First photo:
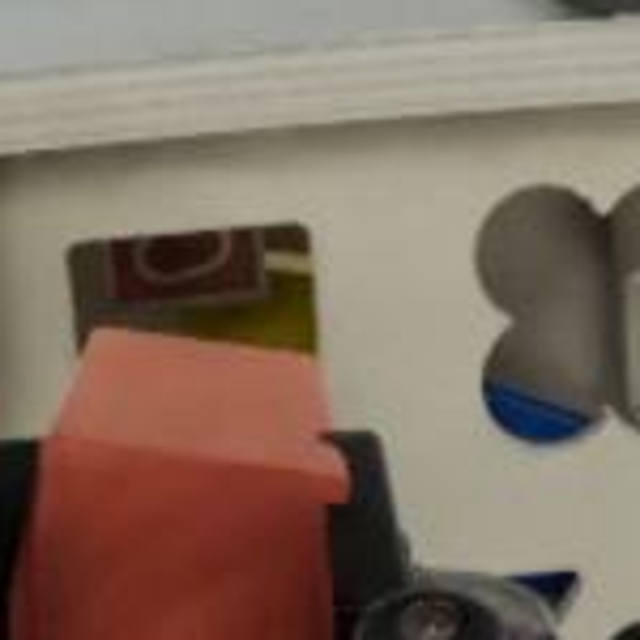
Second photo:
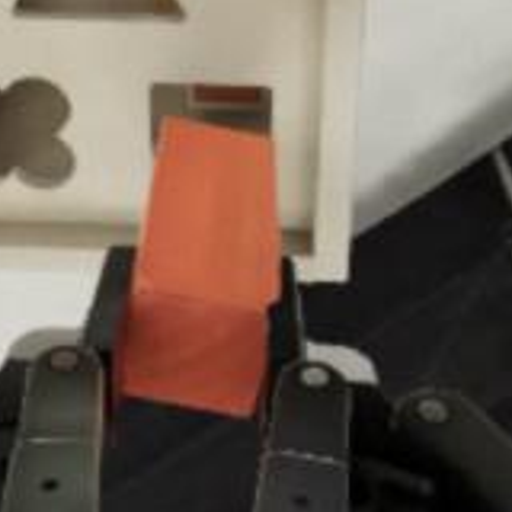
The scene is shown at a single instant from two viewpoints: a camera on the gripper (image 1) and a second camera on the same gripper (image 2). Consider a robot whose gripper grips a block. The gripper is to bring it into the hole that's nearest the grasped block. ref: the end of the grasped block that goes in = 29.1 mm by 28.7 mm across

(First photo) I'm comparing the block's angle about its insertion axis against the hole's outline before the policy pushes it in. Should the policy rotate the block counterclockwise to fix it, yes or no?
Yes.
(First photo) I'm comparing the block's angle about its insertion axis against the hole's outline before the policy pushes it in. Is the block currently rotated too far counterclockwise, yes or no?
No.
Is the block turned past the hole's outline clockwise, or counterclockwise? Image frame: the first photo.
clockwise
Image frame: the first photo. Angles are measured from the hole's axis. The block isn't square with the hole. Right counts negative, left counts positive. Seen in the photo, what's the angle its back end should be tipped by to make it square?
-2°
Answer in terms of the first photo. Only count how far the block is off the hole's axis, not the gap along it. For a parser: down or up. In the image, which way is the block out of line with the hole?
down
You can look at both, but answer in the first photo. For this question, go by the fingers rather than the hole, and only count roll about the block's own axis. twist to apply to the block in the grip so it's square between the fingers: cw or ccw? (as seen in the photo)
ccw
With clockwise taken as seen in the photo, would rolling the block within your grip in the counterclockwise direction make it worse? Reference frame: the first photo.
No
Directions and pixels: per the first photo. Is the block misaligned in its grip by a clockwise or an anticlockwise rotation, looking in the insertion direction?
Clockwise
